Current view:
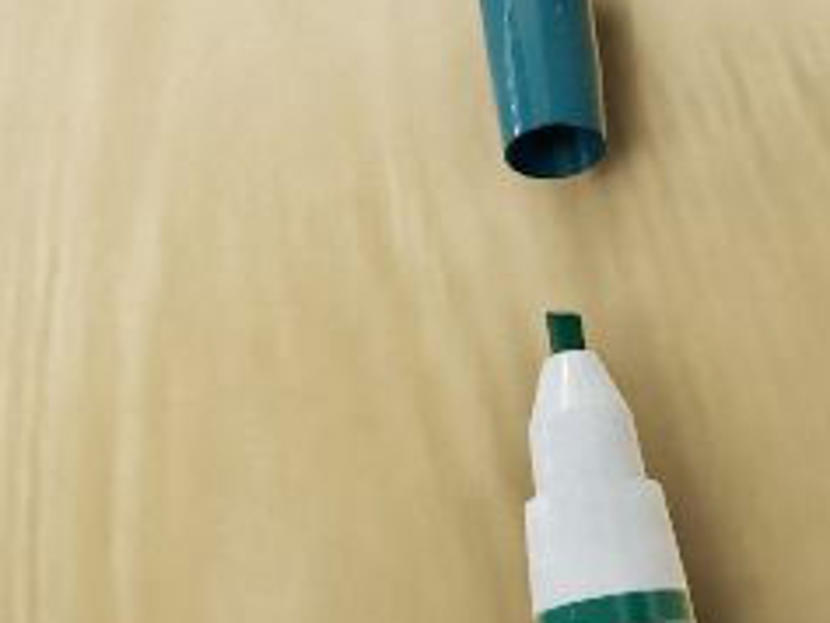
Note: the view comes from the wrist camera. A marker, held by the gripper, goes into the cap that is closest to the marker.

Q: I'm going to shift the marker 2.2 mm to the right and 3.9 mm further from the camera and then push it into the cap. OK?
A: Not yet. Swing the marker's tail end 3° nearer to the camera, pivoting on its leading end. Then make that move, and push it straight in.

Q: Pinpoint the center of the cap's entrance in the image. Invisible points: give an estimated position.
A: (555, 151)

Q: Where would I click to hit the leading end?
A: (559, 305)

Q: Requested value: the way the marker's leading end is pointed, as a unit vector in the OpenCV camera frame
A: [-0.16, -0.83, 0.53]

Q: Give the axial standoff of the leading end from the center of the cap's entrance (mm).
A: 24.8 mm

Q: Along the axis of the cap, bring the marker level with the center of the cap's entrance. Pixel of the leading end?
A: (536, 137)

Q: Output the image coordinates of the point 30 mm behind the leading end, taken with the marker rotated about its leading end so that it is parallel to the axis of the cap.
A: (591, 543)
